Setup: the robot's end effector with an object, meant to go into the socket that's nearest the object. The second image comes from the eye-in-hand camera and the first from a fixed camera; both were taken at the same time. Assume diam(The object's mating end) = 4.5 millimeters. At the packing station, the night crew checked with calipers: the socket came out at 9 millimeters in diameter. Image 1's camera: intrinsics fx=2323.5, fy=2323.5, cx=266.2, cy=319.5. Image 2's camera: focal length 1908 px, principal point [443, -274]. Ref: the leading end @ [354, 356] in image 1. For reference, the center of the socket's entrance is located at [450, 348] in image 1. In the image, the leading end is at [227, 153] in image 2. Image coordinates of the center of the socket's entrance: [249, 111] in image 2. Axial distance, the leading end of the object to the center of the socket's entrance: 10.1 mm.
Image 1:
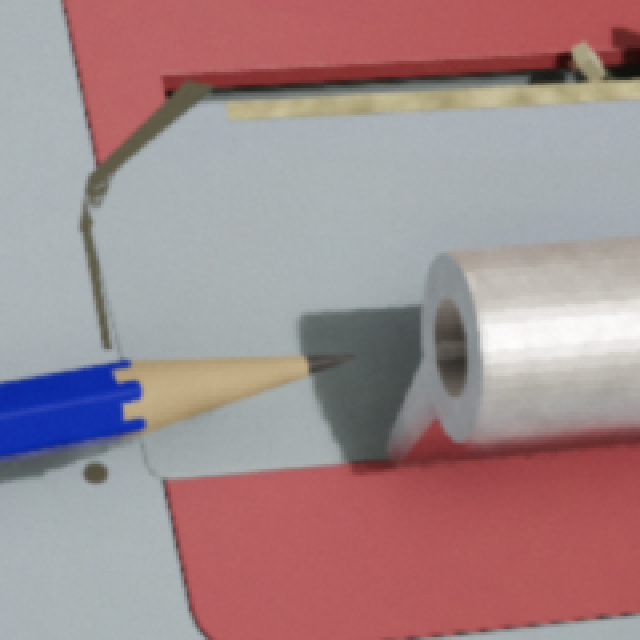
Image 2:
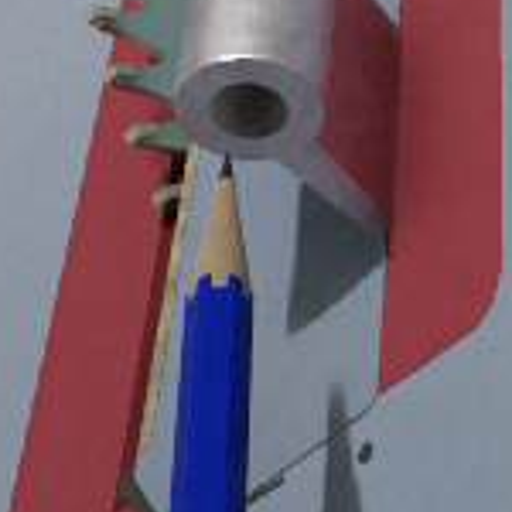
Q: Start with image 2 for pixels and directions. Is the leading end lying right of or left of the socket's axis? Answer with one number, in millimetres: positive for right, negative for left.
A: -1.7
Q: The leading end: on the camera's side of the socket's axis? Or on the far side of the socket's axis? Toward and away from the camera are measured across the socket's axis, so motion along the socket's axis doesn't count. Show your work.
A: Image 2: leading end at [227, 153], socket at [249, 111]
Image 1: leading end at [354, 356], socket at [450, 348]
Let g be the gap along the axis, d the offset away from image 2's camera, and s the offset to the right in image 2
s ≈ -1.7 mm
In image 2 it looks 4.6 mm out along the axis: 0.74 g + 0.67 d = 4.6
In image 1 it looks 8.2 mm out along the axis: 0.95 g + 0.29 d + 0.11 s = 8.2
Solving: g = 10.2 mm, d = -4.4 mm
Answer: Camera's side
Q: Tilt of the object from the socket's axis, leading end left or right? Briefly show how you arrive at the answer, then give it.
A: Leading end at [227, 153]
30 mm back along its center line: [215, 380]
If it were straight, that would be at [193, 398]
The difference has a component of 18.9 px right
At about 10.73 px/mm, that's 18.9 / 10.73 = 1.8 mm
Its back end leans asin(1.8 / 30) = 3° that way, so its leading end points left
Answer: Left
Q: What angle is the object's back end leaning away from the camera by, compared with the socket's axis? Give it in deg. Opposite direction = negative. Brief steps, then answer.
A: Leading end at [227, 153]
30 mm back along its center line: [215, 380]
If it were straight, that would be at [193, 398]
The difference has a component of 18.6 px towards the camera
At about 6.45 px/mm, that's 18.6 / 6.45 = 2.9 mm
Its back end leans asin(2.9 / 30) = 6° that way, so its leading end points away from the camera
Answer: -6
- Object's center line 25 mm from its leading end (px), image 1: [71, 409]
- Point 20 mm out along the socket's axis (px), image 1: [230, 368]
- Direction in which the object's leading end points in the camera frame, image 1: [0.94, -0.17, 0.30]
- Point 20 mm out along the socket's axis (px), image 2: [230, 255]
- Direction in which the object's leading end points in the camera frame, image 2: [-0.06, -0.51, 0.86]
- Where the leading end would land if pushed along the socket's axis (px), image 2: [237, 83]
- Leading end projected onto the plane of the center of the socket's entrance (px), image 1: [466, 346]
